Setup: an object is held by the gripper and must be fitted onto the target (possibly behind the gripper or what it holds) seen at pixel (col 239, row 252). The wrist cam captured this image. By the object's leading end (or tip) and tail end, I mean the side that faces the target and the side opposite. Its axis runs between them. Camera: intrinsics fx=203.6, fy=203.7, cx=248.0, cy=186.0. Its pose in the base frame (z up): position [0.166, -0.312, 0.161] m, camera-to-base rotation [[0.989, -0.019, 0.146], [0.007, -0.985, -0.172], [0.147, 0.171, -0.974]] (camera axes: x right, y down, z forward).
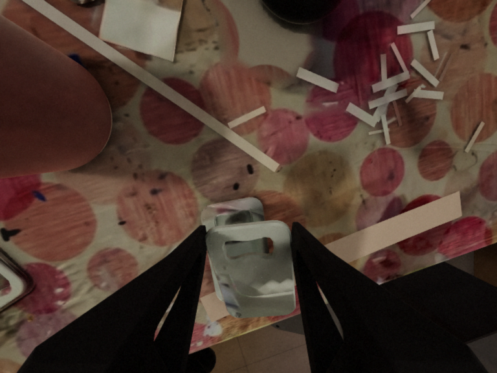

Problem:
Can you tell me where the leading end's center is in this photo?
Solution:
[254, 273]

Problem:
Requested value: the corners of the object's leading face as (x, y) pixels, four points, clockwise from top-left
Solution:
[201, 226], [289, 217], [295, 309], [229, 313]

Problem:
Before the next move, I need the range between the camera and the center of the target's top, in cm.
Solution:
17.2 cm

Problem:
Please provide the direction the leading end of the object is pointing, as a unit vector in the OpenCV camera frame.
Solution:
[0.02, -0.47, 0.88]

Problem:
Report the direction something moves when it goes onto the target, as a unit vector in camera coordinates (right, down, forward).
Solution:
[-0.15, -0.17, 0.97]

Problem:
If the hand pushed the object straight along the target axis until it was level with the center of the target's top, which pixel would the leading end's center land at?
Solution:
[247, 249]

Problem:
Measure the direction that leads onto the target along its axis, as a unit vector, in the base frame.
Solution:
[0.00, 0.00, -1.00]

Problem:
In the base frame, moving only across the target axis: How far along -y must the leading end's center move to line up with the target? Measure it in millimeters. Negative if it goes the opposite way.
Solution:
2.0

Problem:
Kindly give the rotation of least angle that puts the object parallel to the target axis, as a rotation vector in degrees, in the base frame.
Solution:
[-18, 9, 0]

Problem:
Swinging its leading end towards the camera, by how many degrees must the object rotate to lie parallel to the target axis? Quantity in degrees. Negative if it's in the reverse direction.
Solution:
-16

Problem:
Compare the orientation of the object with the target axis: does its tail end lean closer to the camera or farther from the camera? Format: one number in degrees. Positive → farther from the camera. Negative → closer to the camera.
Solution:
16

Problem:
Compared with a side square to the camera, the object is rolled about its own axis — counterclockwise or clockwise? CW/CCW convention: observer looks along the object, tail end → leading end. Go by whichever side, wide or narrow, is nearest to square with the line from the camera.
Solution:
Counterclockwise

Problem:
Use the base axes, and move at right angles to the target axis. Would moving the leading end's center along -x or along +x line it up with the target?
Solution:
-x

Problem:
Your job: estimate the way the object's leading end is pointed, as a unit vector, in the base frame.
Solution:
[0.16, 0.31, -0.94]

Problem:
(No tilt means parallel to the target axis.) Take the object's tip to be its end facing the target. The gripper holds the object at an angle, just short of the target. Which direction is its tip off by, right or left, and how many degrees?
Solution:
Right, 13 degrees

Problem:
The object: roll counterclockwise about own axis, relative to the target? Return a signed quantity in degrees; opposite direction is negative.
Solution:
1

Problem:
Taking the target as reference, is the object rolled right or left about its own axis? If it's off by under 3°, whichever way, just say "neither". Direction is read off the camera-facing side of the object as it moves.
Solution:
neither

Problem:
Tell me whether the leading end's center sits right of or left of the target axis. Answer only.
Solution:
Right

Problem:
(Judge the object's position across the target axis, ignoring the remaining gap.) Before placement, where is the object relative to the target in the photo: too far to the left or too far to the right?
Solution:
It's too far to the right.

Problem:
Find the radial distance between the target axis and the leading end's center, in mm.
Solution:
7.1 mm
